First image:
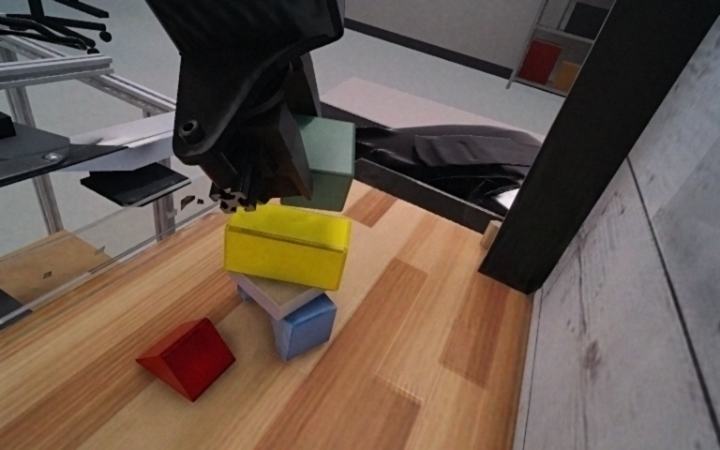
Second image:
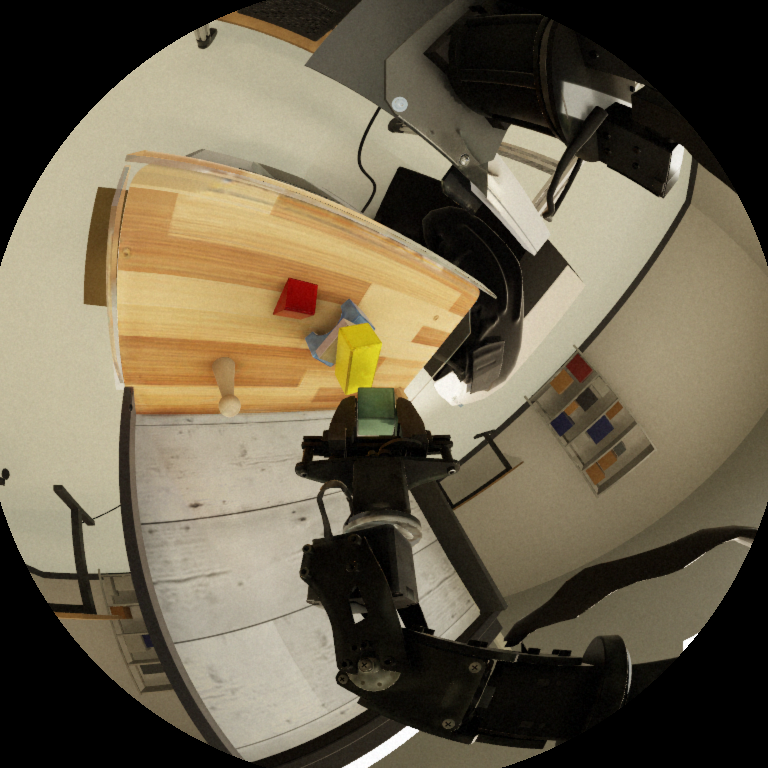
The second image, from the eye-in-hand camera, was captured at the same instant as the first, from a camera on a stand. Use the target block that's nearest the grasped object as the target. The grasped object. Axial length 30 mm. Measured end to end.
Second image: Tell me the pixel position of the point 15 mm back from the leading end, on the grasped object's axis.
(375,411)
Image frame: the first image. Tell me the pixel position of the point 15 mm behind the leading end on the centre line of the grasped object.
(317,164)
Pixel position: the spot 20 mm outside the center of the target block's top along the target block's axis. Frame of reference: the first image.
(297,188)
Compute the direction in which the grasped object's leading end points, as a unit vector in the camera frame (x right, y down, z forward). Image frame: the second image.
[-0.04, -0.80, 0.60]
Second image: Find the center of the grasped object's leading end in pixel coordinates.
(375,396)
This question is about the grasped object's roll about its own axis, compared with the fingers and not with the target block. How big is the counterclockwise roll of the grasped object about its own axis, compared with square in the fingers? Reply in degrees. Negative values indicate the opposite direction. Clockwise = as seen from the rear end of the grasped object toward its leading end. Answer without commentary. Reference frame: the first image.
-1
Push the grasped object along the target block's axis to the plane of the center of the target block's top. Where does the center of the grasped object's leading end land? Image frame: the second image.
(363,376)
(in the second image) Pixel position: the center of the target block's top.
(363,371)
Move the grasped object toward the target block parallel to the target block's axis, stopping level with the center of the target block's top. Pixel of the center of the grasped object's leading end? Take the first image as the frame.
(307,223)
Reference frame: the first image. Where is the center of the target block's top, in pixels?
(292,222)
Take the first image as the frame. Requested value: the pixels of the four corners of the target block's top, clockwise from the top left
(242,196), (352,218), (348,250), (224,226)
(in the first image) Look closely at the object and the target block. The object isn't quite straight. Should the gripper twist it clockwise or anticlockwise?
clockwise
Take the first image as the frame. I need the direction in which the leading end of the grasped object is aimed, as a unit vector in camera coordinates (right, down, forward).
[-0.21, 0.48, 0.85]
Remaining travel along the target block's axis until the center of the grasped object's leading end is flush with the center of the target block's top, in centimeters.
2.4 cm
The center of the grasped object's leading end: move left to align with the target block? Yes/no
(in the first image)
yes
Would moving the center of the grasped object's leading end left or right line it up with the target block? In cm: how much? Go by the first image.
0.7 cm left
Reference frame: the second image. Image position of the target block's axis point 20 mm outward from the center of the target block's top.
(373,388)
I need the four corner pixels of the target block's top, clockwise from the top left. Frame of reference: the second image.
(351,350), (383,343), (372,388), (345,396)
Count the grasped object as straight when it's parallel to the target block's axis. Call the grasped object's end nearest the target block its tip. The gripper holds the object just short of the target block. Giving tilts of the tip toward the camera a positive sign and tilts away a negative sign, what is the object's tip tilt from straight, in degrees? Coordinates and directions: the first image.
-25°
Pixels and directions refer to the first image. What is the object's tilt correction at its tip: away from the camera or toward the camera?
The tip needs 25° toward the camera.
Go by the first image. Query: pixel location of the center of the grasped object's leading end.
(313,183)
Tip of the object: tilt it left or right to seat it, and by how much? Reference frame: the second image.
Left by 24°
